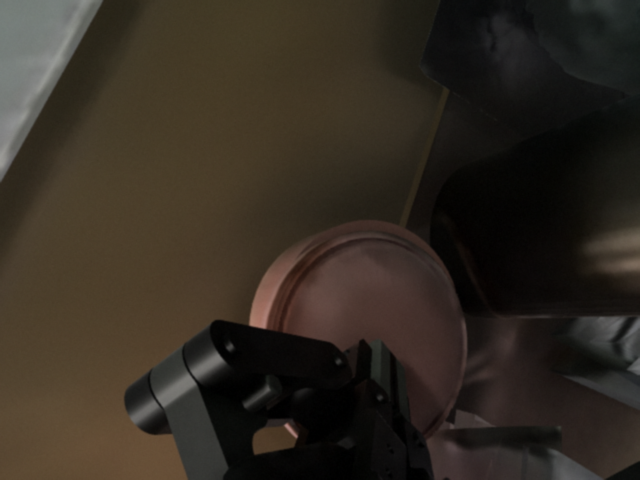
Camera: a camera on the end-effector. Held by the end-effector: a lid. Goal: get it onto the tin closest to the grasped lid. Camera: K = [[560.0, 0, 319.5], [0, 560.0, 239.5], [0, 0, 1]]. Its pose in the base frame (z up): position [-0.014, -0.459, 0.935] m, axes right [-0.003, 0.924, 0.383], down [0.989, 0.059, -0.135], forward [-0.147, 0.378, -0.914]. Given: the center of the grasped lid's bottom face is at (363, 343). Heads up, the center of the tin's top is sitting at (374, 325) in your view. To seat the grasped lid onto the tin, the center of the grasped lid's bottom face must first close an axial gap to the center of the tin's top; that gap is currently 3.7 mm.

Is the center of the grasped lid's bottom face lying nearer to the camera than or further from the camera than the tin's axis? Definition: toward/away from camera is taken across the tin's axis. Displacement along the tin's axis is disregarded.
Nearer
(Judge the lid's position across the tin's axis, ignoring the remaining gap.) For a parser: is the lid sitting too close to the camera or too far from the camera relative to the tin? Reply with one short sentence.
It is too close to the camera.
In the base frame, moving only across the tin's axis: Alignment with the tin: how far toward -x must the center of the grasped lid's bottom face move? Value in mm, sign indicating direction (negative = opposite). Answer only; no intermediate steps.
+6.8
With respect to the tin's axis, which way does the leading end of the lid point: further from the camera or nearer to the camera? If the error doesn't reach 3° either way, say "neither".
neither
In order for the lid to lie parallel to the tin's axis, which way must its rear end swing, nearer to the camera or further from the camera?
Nearer
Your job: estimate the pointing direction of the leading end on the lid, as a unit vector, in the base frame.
[0.02, -0.03, -1.00]
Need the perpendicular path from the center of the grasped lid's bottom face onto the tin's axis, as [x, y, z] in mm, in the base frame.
[-6.8, 7.1, 0.0]
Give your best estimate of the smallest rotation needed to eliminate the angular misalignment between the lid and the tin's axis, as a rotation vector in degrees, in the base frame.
[2, 1, 0]
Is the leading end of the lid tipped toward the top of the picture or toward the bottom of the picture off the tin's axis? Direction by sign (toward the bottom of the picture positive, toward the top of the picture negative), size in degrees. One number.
+1
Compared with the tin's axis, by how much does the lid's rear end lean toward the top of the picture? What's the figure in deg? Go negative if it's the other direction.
+1
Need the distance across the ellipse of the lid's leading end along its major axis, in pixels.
226 px
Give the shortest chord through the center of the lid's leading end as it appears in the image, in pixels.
194 px
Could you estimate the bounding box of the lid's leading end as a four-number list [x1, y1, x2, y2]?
[257, 234, 452, 459]
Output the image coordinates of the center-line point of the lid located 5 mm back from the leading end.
(369, 343)
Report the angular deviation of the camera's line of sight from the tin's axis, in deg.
28°
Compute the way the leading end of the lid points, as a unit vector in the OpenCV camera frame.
[-0.41, 0.15, 0.90]
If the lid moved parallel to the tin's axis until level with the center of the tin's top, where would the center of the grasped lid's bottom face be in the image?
(358, 342)
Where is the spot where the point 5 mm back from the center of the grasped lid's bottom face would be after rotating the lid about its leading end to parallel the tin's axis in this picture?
(368, 343)
